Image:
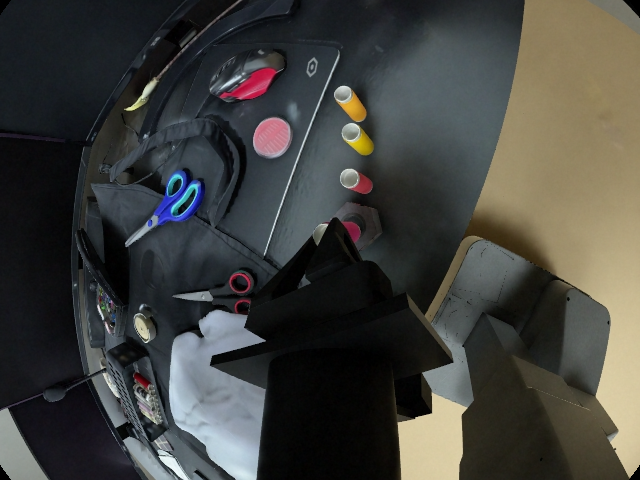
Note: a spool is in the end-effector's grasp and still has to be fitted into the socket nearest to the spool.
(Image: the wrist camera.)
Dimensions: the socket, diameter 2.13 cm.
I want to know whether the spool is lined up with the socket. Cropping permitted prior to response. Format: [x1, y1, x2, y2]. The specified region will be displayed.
[300, 180, 400, 280]
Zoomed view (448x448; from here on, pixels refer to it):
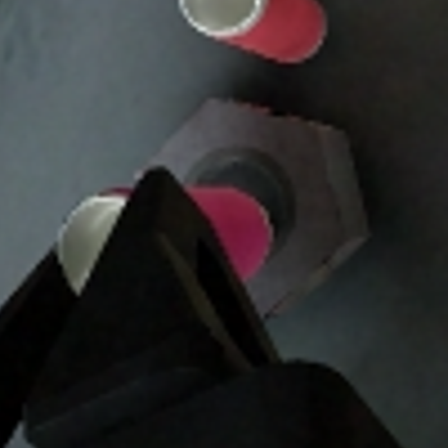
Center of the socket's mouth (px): (236, 207)
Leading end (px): (229, 235)
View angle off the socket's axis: 16°
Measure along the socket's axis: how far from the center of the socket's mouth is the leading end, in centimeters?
Hard to tell from this far: probably 1.90 to 4.60 cm. A closer look would settle it.
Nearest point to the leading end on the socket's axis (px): (200, 210)
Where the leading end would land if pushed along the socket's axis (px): (263, 229)
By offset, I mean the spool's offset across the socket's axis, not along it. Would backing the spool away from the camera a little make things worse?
No
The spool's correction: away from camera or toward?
Away from the camera.
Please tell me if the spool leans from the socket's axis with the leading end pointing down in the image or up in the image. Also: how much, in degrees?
Unclear from this view: probably between 15° up and 28° down. I'd look again from closer, or from another side.
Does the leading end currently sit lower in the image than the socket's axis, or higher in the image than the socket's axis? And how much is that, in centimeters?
Lower, 0.53 cm
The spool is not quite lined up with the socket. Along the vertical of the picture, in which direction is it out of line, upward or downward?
Downward
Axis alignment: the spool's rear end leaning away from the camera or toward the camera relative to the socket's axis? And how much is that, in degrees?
Hard to tell from this view: somewhere between 34° toward and 9° away. I'd look again from closer, or from another side.
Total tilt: 2°
